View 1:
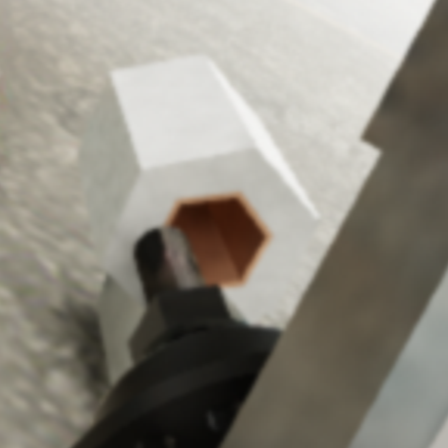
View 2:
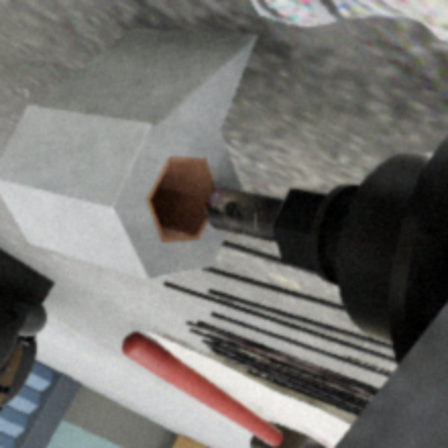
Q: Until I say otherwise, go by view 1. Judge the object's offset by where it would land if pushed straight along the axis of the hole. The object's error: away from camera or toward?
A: Toward the camera.

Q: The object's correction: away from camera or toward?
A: Away from the camera.

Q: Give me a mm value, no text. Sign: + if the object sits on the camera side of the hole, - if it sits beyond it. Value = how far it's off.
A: 2.9

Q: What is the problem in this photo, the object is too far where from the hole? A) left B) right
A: A

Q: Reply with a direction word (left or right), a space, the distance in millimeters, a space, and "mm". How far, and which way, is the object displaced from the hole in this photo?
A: left 6.5 mm

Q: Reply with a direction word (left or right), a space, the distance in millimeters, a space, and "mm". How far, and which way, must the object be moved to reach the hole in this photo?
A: right 6.5 mm
